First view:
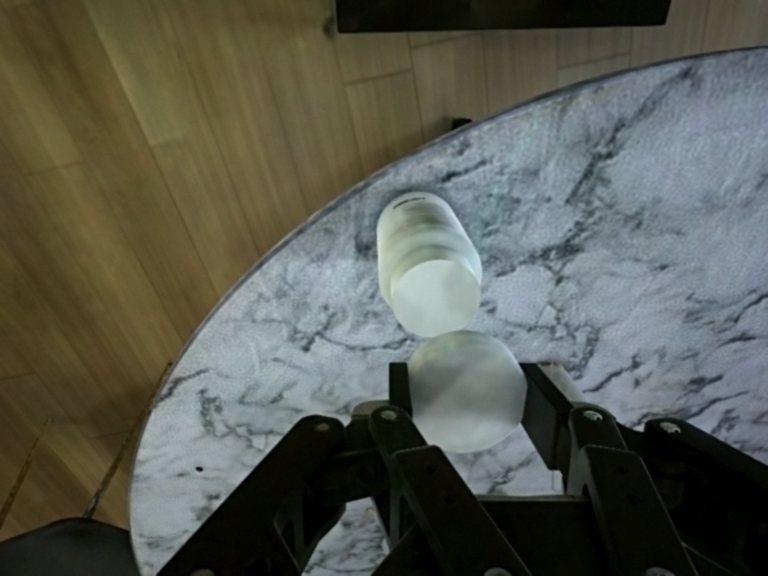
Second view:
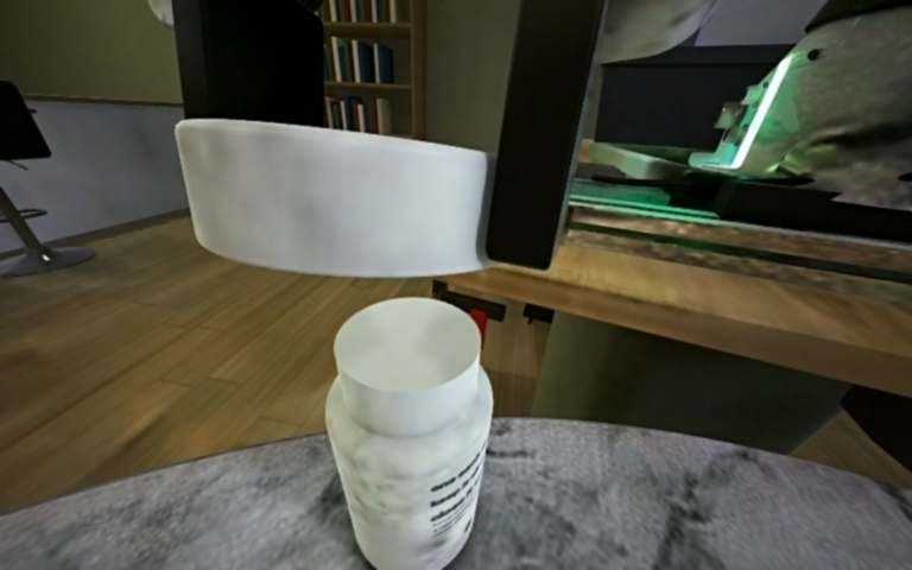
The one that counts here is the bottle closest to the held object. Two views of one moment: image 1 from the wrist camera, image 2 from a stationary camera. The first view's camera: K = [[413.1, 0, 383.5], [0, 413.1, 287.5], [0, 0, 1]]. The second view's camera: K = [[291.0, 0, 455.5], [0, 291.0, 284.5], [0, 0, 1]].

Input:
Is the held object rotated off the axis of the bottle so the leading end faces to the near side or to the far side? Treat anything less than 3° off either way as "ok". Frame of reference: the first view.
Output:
far side
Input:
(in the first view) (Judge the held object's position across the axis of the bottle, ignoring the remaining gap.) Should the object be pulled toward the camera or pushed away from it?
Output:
pulled
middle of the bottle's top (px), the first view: [436, 300]
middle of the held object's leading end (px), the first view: [459, 383]
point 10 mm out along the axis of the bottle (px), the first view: [439, 311]
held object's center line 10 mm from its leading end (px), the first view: [465, 397]
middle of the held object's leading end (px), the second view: [379, 232]
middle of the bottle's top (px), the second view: [410, 334]
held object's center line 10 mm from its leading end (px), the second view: [379, 170]
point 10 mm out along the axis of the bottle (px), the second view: [409, 304]
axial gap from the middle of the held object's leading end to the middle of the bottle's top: 3.63 cm
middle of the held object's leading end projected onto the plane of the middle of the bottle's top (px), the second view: [391, 383]
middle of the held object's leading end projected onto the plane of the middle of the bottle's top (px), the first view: [445, 332]
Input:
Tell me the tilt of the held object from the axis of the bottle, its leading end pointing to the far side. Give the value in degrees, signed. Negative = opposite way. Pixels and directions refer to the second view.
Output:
-8
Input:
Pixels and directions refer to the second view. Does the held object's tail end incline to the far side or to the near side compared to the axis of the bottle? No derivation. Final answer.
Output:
far side
